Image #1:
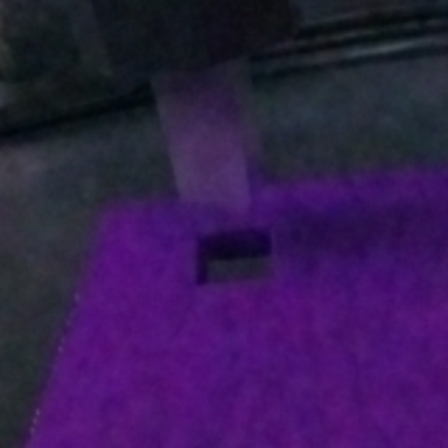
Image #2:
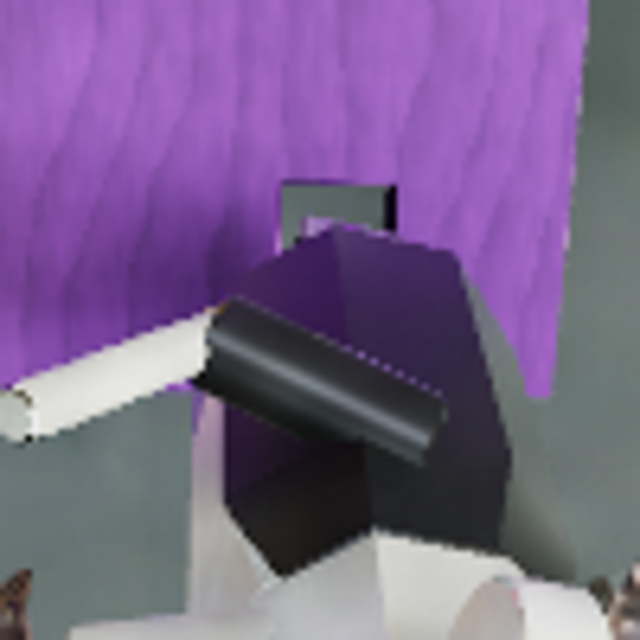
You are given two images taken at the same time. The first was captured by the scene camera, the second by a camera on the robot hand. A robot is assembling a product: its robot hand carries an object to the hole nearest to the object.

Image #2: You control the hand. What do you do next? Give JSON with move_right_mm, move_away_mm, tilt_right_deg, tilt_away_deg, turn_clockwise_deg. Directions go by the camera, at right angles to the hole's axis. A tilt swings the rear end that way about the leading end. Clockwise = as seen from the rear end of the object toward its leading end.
{"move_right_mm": 0.0, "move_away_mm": 1.5, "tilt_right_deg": 1, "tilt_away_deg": -4, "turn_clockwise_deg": -12}
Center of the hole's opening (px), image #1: x=235, y=253
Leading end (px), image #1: x=229, y=208
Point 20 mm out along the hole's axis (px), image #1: x=213, y=135
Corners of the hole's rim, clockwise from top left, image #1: x=200, y=234, x=272, y=226, x=275, y=274, x=195, y=282
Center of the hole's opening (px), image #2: x=335, y=238
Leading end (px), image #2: x=338, y=255
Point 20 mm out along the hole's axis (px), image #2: x=348, y=311
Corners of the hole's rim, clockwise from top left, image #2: x=280, y=183, x=394, y=186, x=387, y=291, x=276, y=289
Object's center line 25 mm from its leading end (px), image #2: x=354, y=375
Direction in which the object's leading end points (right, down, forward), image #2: [-0.06, -0.47, 0.88]
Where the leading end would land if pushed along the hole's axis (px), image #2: x=332, y=224
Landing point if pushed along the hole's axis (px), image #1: x=238, y=259
